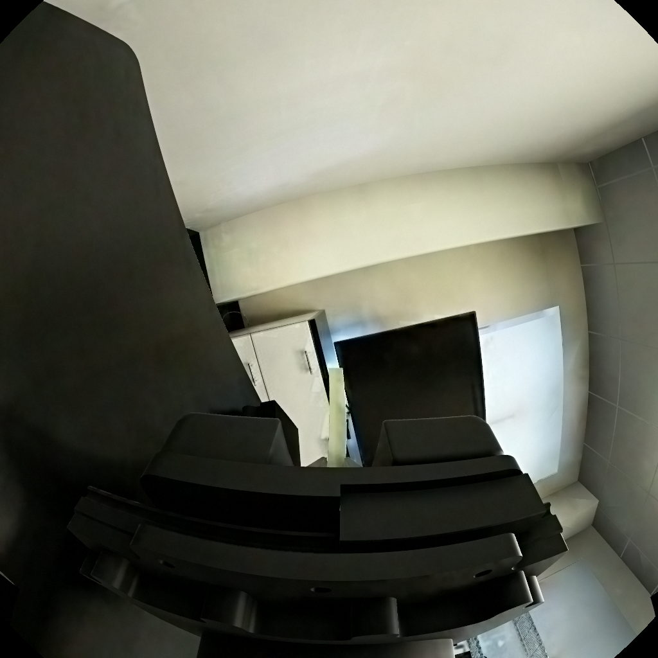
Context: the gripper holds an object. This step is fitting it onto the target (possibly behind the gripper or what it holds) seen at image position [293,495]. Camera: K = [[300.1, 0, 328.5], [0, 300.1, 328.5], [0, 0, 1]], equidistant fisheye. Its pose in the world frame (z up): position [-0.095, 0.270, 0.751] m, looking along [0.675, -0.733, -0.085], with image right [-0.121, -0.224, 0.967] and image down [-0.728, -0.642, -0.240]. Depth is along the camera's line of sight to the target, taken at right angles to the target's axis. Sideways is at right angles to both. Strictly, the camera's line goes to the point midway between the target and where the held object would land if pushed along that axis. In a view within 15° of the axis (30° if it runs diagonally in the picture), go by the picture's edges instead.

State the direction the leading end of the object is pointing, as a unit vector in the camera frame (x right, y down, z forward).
[-1.00, 0.00, 0.03]
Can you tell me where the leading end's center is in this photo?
[328, 448]
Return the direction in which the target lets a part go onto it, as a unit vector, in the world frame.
[0.00, 0.00, -1.00]
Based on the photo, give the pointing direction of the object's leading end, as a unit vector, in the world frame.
[0.15, 0.20, -0.97]
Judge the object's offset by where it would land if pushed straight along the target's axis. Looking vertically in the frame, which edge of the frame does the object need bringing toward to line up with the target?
The bottom edge
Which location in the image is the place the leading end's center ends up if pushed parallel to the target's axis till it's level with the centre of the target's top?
[285, 456]
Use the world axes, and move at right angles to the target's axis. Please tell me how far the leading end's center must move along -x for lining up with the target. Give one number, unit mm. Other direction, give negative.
26
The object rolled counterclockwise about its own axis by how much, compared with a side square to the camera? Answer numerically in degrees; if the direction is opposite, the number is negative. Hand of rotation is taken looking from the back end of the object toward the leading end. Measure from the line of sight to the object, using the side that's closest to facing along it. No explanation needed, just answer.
-22
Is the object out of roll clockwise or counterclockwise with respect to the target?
Clockwise
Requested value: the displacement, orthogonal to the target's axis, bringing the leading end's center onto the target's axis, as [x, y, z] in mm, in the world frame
[-26.5, -10.5, 0.0]
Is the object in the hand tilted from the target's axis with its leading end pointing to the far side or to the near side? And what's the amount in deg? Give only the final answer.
Near side, 9 deg
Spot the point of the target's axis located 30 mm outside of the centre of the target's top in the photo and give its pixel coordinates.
[336, 489]
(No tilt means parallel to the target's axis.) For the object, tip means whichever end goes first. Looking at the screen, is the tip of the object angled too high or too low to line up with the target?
Too high
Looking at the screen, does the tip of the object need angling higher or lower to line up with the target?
Lower
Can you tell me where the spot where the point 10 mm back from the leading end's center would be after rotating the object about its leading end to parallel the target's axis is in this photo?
[342, 445]
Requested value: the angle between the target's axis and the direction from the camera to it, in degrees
72 deg
